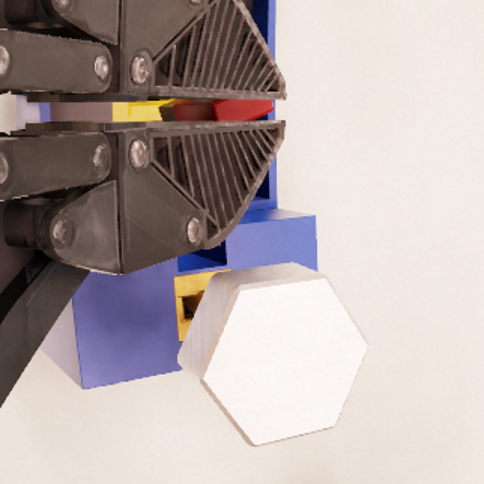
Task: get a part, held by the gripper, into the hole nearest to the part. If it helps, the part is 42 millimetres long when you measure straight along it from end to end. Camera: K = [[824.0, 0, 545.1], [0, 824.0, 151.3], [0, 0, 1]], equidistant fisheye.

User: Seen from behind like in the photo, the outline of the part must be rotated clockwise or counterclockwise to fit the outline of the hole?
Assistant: clockwise
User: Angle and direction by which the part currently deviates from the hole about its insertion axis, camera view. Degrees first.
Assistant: 20° counterclockwise
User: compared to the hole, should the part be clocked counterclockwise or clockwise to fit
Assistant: clockwise
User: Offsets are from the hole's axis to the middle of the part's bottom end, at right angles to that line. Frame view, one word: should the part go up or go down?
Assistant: up
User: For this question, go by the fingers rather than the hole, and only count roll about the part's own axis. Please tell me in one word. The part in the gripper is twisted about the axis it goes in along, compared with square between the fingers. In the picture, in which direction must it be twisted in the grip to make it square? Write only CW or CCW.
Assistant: CW
